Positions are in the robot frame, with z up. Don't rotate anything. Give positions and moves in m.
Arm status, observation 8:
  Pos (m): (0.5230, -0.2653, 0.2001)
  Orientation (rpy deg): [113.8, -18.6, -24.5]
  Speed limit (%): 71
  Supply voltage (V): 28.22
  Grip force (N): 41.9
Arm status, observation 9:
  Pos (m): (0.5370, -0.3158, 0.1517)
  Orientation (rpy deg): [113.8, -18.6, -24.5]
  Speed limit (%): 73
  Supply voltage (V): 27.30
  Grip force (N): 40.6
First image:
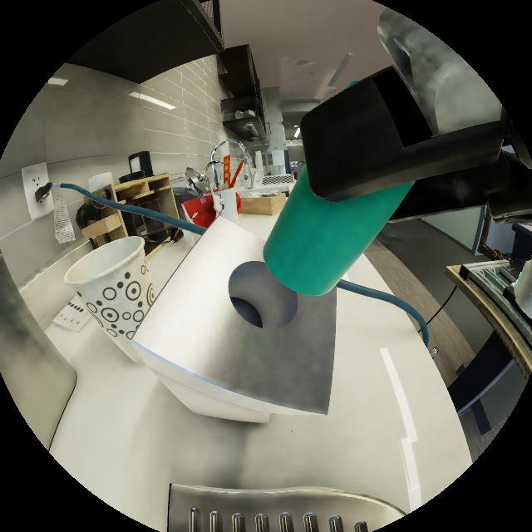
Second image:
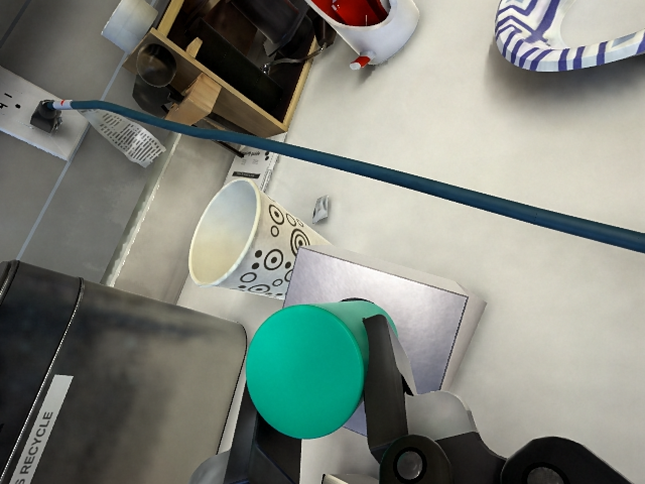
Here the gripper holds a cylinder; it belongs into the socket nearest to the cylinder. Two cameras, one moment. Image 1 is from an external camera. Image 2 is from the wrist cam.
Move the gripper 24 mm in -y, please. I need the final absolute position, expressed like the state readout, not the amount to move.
(0.5370, -0.3398, 0.1517)
